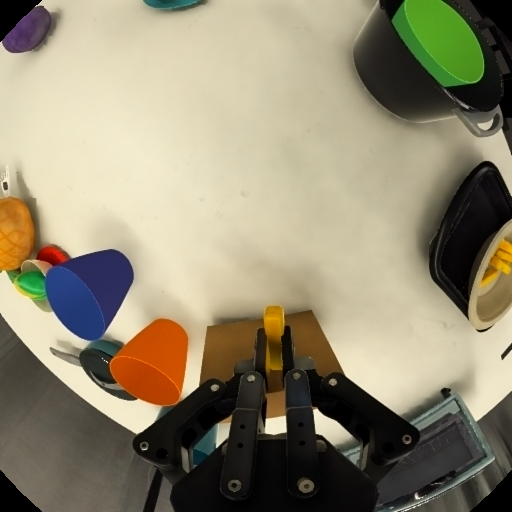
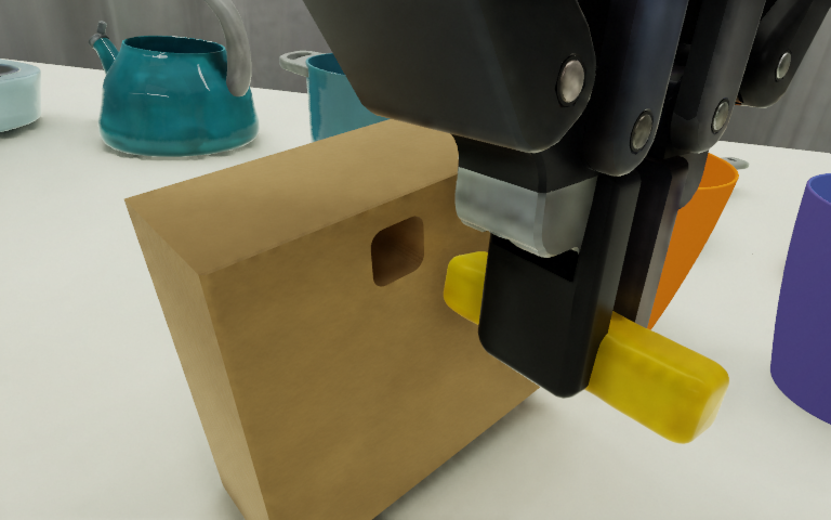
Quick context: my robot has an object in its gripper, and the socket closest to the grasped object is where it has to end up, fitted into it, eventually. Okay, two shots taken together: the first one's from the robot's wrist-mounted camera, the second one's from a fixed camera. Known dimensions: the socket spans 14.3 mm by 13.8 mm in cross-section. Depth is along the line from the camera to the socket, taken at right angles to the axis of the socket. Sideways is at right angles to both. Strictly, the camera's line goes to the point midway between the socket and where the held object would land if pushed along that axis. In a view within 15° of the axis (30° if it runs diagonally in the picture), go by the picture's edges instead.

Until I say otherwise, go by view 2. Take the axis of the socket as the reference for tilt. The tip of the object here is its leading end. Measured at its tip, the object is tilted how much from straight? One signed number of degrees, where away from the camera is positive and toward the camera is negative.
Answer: +2.4°

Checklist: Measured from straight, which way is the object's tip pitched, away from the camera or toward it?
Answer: The tip is pitched 2.4° away from the camera.

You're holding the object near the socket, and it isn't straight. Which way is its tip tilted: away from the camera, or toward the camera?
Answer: away

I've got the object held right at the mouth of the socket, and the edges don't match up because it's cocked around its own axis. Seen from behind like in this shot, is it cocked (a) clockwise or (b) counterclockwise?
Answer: a

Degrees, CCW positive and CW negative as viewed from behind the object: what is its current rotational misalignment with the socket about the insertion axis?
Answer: -14.4°

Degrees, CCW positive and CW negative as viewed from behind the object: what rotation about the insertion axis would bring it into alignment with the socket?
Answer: 14.4°

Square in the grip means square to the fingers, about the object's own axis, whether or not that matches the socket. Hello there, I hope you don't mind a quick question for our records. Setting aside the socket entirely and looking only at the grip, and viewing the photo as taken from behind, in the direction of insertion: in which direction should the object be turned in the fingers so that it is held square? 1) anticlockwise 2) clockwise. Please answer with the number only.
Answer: 1

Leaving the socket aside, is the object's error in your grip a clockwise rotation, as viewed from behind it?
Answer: Yes

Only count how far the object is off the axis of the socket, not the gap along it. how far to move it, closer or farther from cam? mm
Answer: closer, 8.8 mm
